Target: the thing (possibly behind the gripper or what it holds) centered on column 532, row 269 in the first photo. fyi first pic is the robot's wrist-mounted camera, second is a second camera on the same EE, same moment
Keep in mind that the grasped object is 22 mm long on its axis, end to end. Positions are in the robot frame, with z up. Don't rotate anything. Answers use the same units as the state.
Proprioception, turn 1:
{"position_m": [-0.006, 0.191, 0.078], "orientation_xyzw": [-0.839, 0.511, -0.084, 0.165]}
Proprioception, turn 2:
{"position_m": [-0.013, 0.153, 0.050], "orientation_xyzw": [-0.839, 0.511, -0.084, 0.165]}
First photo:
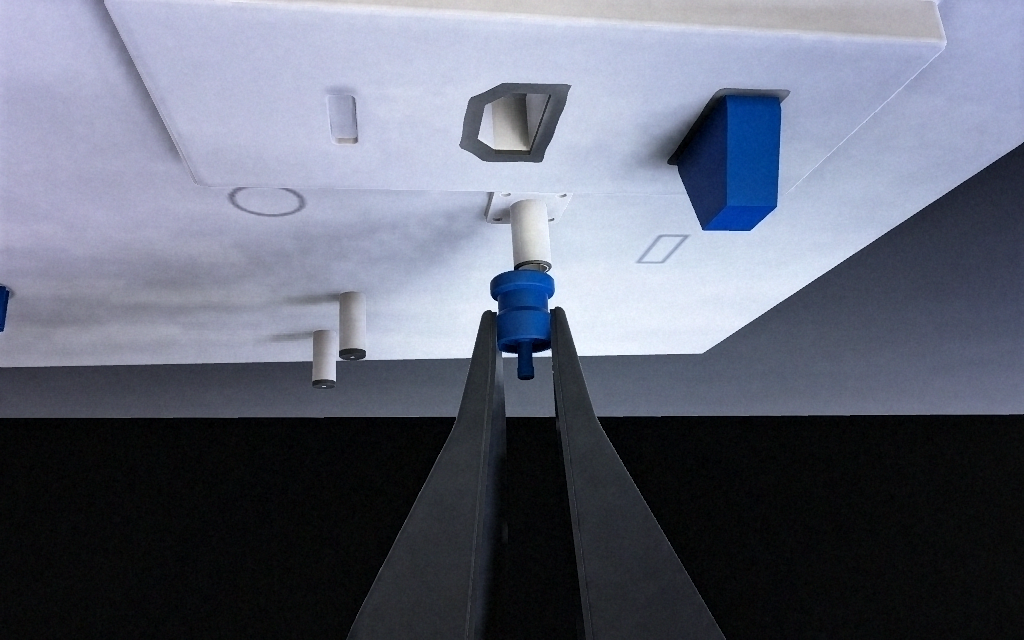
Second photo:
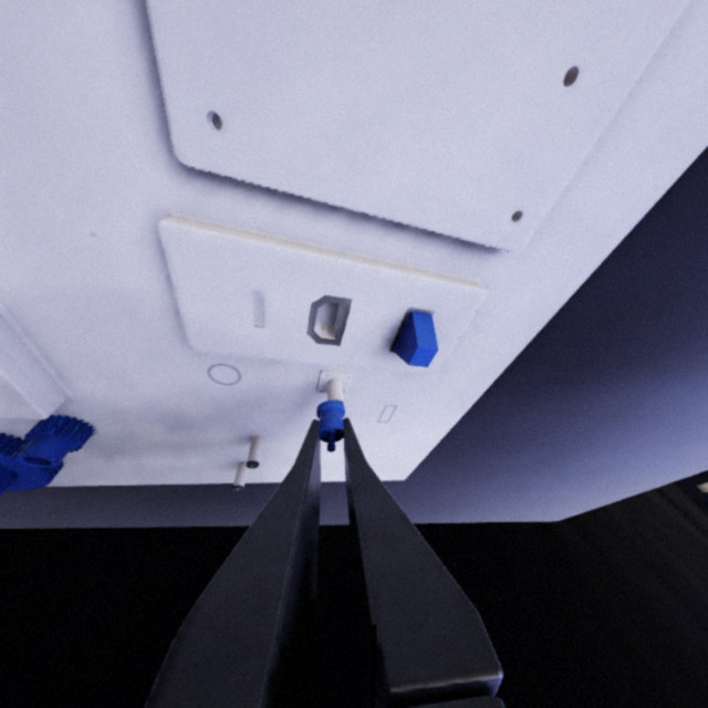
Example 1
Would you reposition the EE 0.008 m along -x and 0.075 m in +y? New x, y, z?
[-0.021, 0.228, 0.050]

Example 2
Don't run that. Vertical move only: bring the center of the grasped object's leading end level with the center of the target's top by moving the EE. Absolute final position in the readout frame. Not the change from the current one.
[-0.013, 0.153, 0.047]
